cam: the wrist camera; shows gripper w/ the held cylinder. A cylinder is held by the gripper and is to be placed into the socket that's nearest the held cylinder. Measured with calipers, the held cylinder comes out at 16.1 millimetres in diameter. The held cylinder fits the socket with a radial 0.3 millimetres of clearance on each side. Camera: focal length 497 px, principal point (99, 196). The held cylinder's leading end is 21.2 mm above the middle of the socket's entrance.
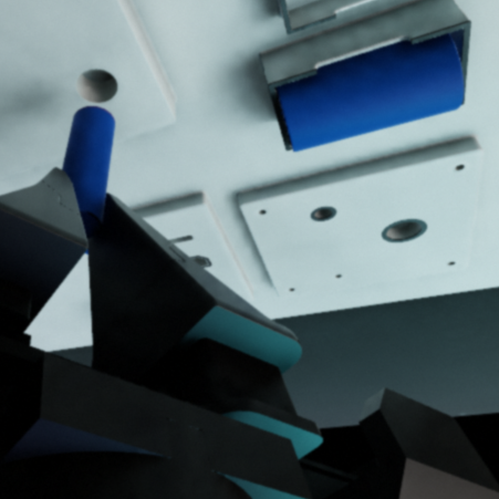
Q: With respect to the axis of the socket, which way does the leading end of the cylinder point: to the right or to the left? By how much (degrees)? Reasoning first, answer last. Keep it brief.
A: Leading end at (94, 121)
30 mm back along its center line: (83, 180)
If it were straight, that would be at (88, 181)
The difference has a component of 4.9 px to the left
At about 2.95 px/mm, that's 4.9 / 2.95 = 1.7 mm
Its back end leans asin(1.7 / 30) = 3° that way, so its leading end points to the right
Answer: right, 3°
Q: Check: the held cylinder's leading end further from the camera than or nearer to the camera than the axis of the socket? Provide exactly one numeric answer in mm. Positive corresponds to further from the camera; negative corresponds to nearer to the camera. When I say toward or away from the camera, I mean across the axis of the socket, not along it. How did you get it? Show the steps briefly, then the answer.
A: Leading end at (94, 121), socket at (96, 86)
Gap along the axis ≈ 21.2 mm
Pushed straight in, it lands at (97, 86)
Its miss has a component of 0.5 px nearer to the camera
Scale that way ≈ 1.98 px/mm
Offset = 0.5 / 1.98 = 0.3 mm
Answer: -0.3
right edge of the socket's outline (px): (117, 88)
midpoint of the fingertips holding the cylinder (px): (83, 191)
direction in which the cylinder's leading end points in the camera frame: [0.11, -0.76, 0.64]
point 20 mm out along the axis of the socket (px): (93, 120)
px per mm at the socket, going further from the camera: 2.0
